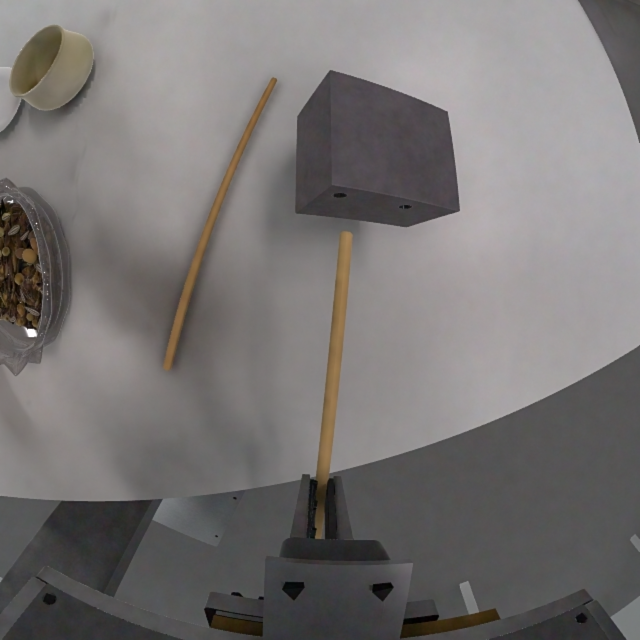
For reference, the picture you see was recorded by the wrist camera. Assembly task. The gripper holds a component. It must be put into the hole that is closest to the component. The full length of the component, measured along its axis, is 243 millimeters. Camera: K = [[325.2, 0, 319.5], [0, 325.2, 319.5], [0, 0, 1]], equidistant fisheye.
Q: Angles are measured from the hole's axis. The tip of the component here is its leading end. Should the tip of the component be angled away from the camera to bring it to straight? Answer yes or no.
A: yes

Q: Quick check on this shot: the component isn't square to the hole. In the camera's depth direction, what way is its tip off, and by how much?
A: Toward the camera, 11°

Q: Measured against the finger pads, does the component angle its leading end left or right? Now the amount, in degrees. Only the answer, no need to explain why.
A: 0°

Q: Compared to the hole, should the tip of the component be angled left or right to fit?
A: Left.

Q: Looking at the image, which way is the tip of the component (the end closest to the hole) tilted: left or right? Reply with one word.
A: right

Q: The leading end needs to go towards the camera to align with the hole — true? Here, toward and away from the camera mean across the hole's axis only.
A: no
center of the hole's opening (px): [339, 195]
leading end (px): [346, 231]
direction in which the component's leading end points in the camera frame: [0.08, -0.97, -0.24]
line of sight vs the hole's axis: 71°
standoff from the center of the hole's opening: 0.0168 m
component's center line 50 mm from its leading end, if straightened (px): [346, 365]
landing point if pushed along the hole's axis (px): [345, 189]
